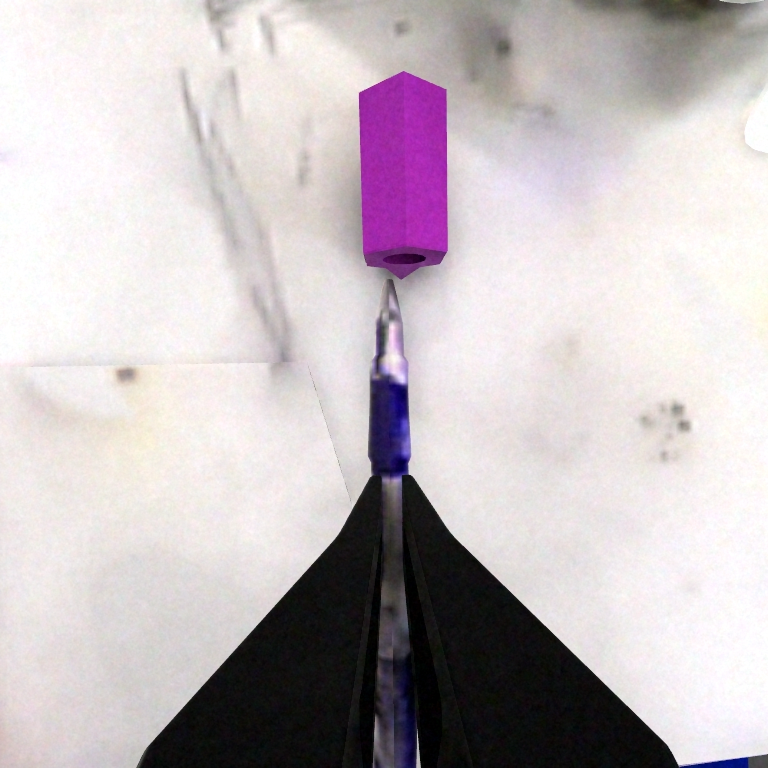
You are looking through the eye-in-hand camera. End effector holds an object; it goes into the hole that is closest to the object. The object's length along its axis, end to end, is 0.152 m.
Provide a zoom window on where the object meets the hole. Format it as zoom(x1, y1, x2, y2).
zoom(310, 190, 500, 380)
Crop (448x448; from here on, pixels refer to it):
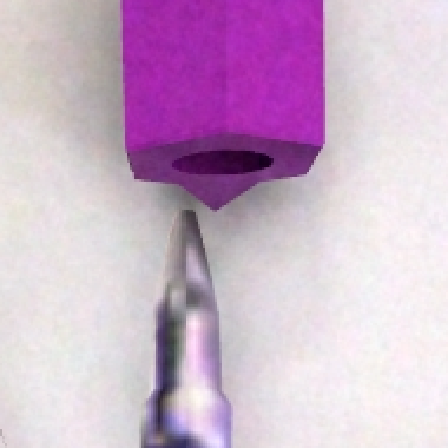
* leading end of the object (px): (185, 213)
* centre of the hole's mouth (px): (222, 164)
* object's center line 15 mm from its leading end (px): (186, 323)
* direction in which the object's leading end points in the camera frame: [-0.01, -1.00, 0.08]

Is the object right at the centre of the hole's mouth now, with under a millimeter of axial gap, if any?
no
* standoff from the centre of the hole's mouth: 5.8 mm
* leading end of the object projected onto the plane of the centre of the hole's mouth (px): (184, 168)

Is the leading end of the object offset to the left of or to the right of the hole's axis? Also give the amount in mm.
left, 5.1 mm

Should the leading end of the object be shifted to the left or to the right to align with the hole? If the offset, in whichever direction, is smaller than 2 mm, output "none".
right

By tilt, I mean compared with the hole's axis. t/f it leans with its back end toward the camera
true

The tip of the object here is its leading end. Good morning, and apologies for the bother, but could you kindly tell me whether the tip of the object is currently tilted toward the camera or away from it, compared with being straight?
Away
